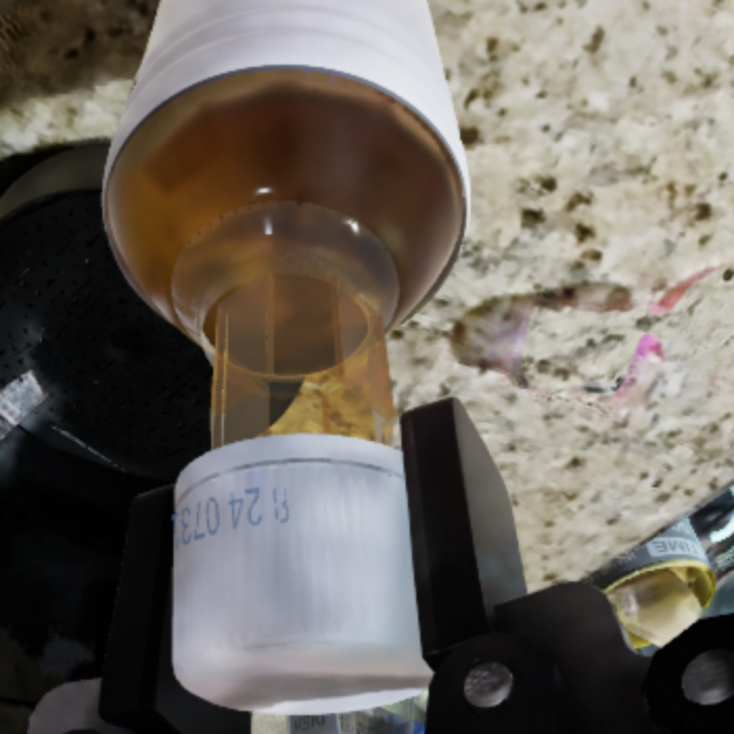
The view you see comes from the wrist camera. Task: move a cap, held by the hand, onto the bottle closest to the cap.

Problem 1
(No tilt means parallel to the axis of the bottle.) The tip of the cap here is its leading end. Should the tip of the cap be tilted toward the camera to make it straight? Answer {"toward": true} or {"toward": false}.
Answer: {"toward": false}

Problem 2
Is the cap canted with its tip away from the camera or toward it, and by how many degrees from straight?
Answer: Tip toward the camera, 15°

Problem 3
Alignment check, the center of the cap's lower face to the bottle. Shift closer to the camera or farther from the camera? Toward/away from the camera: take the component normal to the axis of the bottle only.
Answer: farther

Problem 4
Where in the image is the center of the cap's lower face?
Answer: (302, 492)

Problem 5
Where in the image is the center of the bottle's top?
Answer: (301, 441)

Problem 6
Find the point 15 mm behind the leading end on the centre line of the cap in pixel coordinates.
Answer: (307, 607)

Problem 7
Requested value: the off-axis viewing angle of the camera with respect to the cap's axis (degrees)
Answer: 64

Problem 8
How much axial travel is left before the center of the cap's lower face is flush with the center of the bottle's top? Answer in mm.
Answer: 13.7 mm

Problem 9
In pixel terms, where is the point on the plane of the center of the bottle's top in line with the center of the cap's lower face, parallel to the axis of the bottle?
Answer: (300, 415)

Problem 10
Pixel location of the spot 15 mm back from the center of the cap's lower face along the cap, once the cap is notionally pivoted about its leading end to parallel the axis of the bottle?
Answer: (304, 591)

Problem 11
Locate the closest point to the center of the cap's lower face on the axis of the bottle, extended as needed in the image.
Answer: (303, 518)
